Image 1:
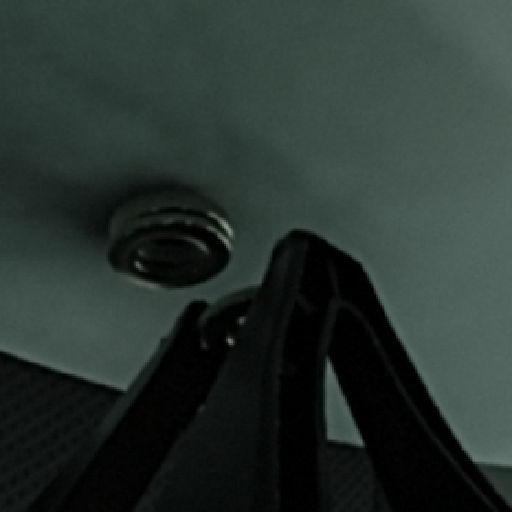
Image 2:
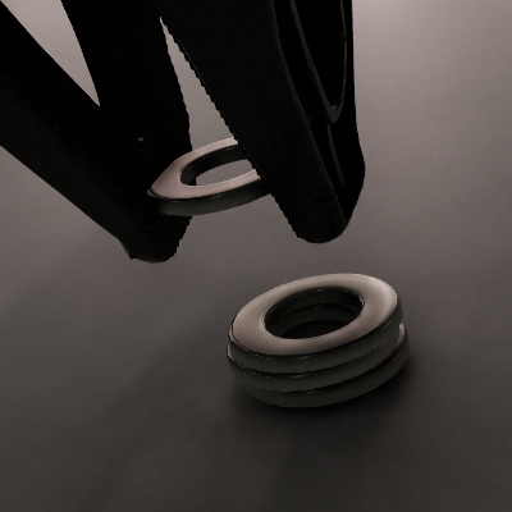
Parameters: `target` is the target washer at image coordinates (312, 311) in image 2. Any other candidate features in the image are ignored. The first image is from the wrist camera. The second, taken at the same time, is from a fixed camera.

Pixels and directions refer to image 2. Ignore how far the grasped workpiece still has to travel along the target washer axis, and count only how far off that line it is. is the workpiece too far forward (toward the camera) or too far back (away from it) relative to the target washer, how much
too far back, 12.1 mm
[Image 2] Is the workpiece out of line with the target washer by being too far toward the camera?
No
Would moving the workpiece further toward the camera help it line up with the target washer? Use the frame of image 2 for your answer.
Yes
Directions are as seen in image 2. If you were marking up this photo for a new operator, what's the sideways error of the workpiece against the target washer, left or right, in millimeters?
Left, 5.6 mm
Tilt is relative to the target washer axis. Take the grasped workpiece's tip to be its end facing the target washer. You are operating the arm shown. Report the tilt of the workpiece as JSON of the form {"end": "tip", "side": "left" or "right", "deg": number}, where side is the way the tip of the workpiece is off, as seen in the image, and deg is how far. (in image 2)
{"end": "tip", "side": "right", "deg": 3}
